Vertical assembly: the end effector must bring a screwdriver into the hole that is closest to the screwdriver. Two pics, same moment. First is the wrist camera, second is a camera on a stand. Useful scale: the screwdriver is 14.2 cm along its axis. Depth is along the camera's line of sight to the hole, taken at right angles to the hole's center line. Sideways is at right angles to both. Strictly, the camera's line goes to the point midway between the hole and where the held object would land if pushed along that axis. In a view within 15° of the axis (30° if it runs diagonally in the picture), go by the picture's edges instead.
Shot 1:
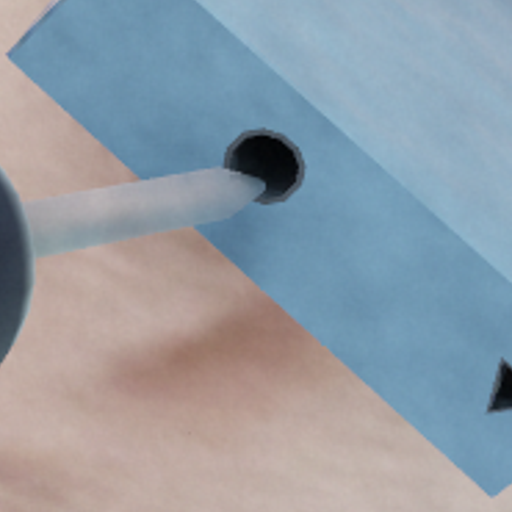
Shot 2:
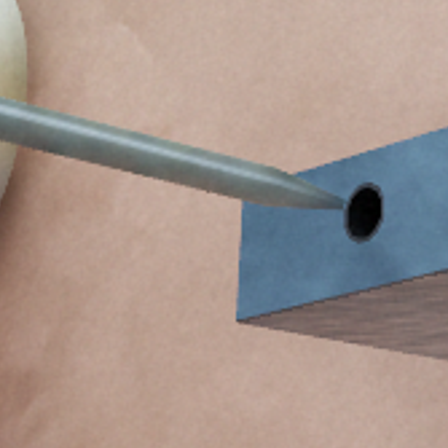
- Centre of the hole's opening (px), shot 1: [264, 166]
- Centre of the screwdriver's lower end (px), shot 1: [258, 185]
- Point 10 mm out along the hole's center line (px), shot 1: [231, 219]
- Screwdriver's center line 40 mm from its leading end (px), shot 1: [15, 238]
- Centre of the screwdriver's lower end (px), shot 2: [342, 204]
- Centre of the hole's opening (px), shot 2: [364, 212]
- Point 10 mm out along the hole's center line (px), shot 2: [289, 193]
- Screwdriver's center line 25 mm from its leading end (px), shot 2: [99, 147]
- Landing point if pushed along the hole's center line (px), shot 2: [366, 210]
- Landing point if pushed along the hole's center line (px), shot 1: [268, 168]

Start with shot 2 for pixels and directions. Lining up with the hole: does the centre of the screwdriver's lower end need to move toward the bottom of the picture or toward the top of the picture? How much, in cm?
Down, 0.03 cm

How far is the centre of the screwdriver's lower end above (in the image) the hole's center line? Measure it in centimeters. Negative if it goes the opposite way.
+0.03

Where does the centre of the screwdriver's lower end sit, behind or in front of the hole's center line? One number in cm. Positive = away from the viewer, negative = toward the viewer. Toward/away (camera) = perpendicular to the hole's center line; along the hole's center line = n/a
-0.03

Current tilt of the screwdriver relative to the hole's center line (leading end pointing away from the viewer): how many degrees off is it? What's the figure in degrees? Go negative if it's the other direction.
-20
